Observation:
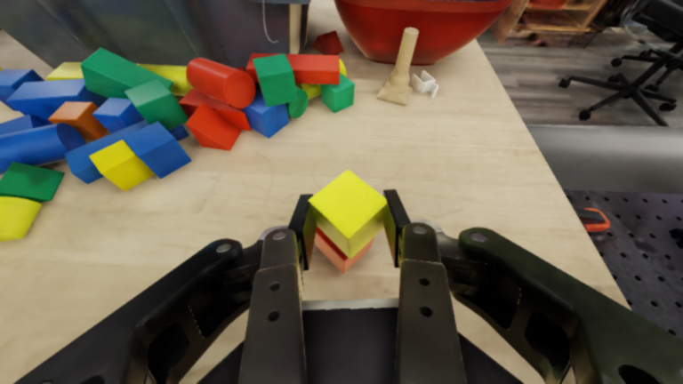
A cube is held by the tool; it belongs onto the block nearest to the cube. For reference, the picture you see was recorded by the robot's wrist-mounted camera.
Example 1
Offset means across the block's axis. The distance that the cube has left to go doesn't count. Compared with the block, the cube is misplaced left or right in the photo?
Right

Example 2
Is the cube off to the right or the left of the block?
It's off to the right.

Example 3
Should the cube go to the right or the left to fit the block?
It should go to the left.

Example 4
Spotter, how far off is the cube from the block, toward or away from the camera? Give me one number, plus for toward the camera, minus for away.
+1.9 mm

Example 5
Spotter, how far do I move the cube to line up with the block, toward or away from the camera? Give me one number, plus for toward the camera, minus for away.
-1.9 mm

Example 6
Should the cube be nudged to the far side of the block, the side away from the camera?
Yes

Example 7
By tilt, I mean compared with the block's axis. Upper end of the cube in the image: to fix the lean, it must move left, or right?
right

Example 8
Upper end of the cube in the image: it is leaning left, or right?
left

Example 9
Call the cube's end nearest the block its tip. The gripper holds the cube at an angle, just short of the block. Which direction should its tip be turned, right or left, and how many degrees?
Left, 5 degrees
